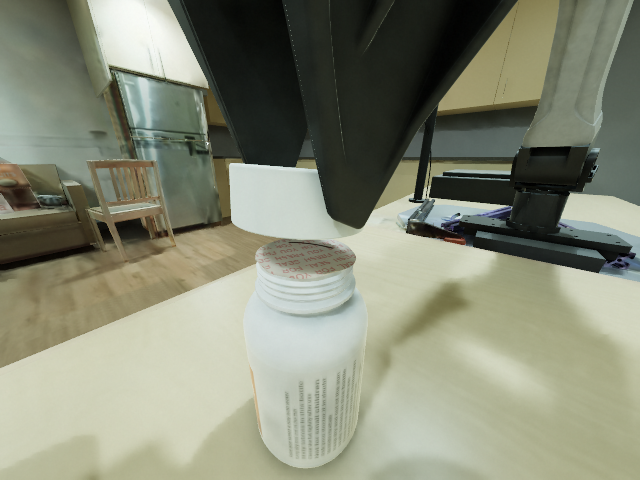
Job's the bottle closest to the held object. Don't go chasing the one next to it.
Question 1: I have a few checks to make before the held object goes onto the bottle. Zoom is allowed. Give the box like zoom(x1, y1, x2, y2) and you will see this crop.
zoom(200, 110, 410, 320)
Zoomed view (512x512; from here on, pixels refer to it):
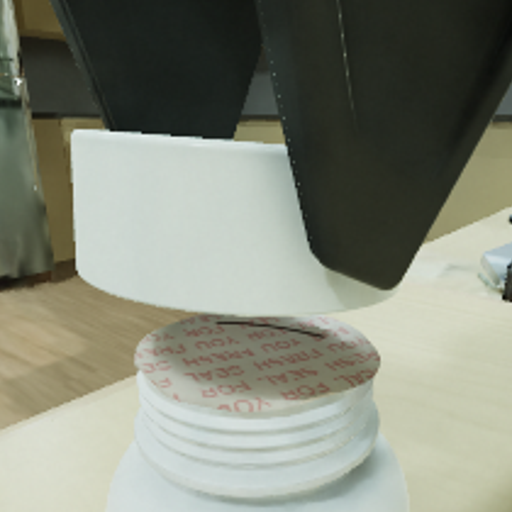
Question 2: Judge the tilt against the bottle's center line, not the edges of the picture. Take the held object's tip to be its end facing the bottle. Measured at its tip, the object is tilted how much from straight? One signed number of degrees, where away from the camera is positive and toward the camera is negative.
-2.2°
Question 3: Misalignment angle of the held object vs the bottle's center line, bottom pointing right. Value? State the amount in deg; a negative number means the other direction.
-4.2
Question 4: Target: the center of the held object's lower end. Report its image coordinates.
(244, 268)
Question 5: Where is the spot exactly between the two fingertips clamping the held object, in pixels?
(242, 238)
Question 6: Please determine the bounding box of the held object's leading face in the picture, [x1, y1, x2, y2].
[76, 239, 401, 317]
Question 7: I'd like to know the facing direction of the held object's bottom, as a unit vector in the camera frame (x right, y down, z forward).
[-0.08, 0.95, 0.31]
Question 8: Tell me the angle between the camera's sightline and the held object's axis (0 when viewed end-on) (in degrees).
76.9°
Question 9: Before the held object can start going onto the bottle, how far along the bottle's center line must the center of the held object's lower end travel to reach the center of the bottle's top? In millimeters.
13 mm
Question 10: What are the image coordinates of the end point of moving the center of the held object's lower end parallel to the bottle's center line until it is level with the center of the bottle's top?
(246, 350)
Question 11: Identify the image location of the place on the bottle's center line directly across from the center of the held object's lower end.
(254, 265)
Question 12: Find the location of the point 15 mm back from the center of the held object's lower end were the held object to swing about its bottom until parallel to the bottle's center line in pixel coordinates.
(241, 158)
